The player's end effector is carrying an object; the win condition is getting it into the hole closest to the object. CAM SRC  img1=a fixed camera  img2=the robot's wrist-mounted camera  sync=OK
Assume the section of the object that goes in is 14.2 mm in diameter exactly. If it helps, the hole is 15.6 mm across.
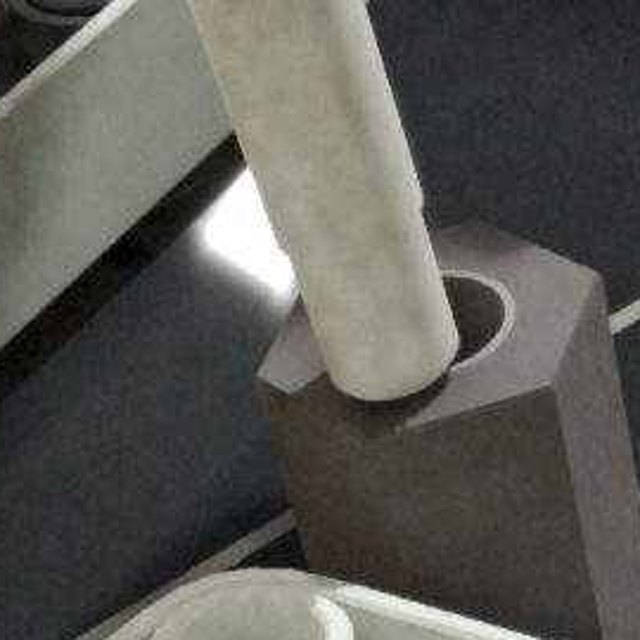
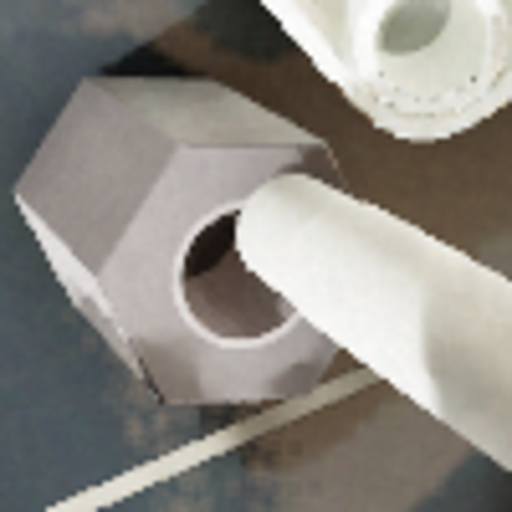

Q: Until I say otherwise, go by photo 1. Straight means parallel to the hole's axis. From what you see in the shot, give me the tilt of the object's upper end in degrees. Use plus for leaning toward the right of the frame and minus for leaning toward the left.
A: -3.9°

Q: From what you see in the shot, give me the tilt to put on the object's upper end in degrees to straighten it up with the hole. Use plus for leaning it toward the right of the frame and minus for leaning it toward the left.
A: 3.9°

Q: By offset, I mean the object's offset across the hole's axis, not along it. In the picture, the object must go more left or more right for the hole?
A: More right

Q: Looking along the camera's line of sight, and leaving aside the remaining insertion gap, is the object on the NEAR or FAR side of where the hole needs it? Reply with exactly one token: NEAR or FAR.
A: NEAR

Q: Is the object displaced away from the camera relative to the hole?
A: No

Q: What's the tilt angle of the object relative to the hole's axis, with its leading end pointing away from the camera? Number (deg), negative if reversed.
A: -1.1

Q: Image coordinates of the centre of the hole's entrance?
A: (426, 324)

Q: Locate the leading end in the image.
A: (396, 363)

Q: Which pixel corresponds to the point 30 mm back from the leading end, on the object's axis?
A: (309, 102)

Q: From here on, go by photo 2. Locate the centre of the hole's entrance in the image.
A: (246, 274)

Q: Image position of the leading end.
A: (286, 226)

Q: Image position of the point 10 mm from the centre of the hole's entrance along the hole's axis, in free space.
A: (273, 296)

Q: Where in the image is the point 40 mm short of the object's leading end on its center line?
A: (441, 327)

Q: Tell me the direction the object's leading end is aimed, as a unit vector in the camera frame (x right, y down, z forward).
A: [-0.45, -0.19, 0.87]

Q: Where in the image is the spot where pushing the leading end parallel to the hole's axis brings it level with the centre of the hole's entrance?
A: (284, 225)

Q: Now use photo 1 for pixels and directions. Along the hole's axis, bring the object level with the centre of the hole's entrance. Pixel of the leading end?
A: (397, 369)
